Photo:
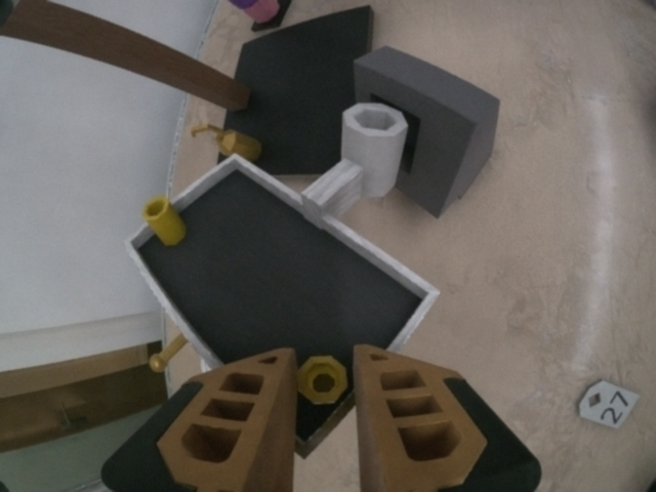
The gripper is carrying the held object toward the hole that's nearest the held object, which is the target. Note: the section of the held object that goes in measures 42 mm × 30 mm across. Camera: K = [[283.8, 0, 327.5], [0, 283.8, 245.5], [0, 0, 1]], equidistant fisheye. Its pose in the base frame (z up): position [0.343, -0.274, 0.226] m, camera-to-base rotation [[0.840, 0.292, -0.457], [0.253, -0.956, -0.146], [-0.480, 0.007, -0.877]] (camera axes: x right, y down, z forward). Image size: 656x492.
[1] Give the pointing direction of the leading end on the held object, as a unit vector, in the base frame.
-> [0.18, 0.72, -0.67]

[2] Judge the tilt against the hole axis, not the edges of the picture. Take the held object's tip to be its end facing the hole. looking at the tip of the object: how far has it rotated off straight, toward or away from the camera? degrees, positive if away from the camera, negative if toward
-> +11°

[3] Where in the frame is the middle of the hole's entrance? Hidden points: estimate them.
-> [392, 135]

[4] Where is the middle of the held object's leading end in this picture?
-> [386, 138]

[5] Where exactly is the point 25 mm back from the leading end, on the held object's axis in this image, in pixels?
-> [360, 159]

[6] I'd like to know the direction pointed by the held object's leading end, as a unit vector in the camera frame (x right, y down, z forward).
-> [0.65, -0.64, 0.40]

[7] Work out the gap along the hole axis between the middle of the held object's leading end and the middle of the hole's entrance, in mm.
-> 5.2

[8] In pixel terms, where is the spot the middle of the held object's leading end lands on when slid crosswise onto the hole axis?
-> [386, 139]

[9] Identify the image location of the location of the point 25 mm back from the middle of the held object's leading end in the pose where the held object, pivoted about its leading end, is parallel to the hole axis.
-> [355, 162]

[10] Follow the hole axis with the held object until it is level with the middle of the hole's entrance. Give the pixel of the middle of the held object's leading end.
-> [391, 134]
